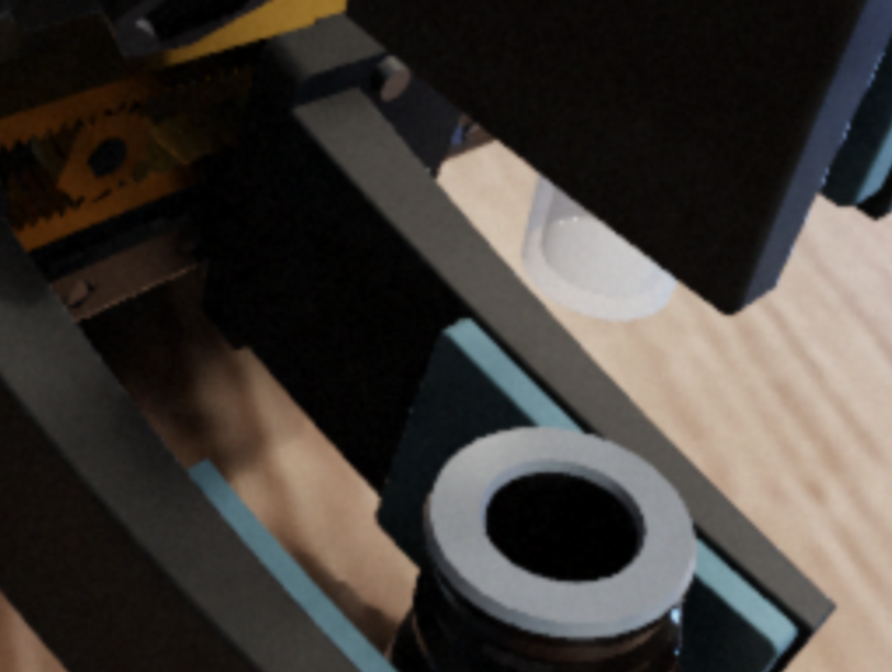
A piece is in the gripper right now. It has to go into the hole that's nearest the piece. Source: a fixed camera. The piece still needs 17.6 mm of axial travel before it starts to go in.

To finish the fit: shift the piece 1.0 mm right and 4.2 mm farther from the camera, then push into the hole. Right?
No. That move goes the wrong way. Tilt the piece's rear end 3.7° left, pivoting on its bottom. Move the piece 1.0 mm right and 4.2 mm closer to the camera. Then guide it straight in.
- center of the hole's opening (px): (563, 518)
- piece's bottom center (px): (597, 269)
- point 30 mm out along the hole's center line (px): (648, 129)
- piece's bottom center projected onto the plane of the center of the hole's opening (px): (556, 474)
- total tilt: 4.2°
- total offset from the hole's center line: 4.3 mm
